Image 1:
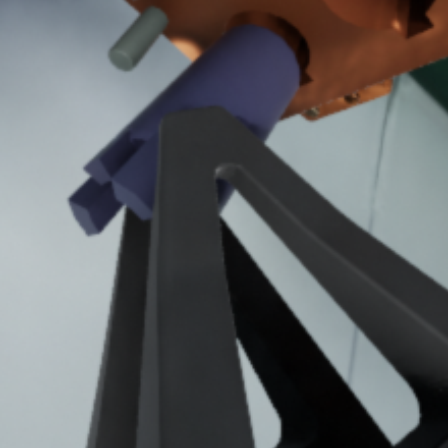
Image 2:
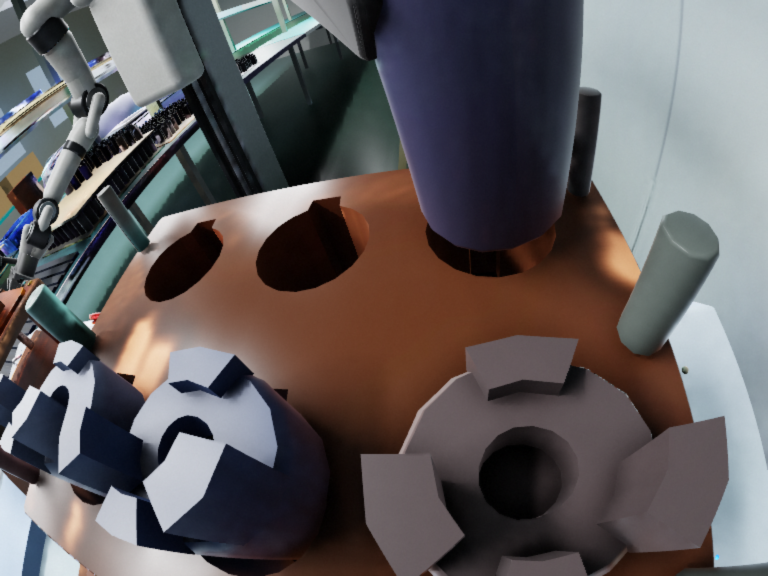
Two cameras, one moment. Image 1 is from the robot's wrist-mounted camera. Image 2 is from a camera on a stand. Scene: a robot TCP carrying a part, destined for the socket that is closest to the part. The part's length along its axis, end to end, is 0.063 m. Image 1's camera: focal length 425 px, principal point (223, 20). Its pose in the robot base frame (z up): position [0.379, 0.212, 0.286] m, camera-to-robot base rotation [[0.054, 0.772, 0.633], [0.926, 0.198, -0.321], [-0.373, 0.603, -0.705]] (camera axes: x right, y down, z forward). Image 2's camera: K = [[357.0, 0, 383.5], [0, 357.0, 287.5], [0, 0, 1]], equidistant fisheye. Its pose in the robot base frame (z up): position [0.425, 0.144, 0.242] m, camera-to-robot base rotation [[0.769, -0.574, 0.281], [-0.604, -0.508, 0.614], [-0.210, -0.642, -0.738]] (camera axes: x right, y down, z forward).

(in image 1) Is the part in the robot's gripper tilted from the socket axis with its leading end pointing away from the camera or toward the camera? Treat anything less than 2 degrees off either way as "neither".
Away
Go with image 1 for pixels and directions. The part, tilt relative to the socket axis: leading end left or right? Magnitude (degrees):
Right, 9 degrees
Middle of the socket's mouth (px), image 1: (269, 51)
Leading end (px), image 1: (256, 64)
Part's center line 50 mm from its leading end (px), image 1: (159, 182)
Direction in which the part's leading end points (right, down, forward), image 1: [0.48, -0.44, 0.76]
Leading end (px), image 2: (492, 198)
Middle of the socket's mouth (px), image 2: (489, 220)
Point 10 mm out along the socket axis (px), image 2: (488, 183)
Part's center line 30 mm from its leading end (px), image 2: (480, 64)
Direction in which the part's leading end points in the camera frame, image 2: [0.26, 0.47, 0.84]
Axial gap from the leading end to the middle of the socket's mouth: 7.6 mm
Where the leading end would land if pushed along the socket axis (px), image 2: (492, 226)
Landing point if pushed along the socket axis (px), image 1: (264, 47)
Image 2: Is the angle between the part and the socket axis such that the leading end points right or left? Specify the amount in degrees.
Right, 1 degree
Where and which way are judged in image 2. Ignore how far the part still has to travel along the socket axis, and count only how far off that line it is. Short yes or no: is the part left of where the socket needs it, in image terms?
No
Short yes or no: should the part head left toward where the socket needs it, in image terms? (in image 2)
Yes
